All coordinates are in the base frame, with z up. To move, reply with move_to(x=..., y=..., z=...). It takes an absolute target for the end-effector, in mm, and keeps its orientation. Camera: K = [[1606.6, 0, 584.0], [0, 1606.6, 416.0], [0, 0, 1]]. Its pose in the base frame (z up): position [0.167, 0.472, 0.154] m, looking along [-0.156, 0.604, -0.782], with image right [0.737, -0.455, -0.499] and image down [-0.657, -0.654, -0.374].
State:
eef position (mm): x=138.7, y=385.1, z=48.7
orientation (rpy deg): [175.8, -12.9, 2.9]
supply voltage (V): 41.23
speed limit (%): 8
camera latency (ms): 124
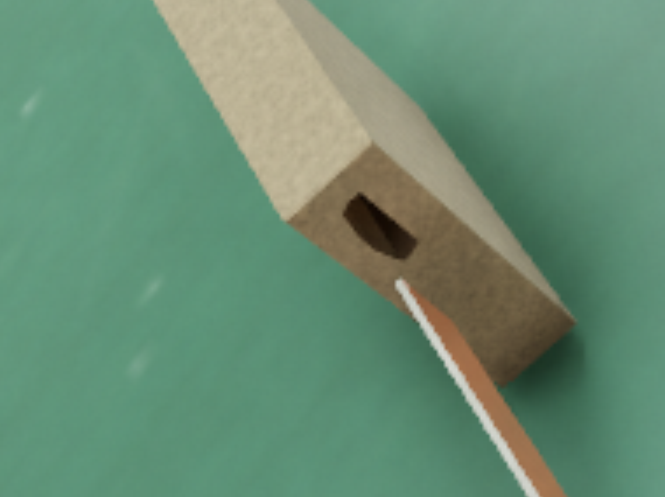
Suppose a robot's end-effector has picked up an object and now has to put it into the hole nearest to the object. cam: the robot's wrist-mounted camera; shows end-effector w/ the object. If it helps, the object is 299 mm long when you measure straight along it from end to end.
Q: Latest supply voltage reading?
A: 41.23 V
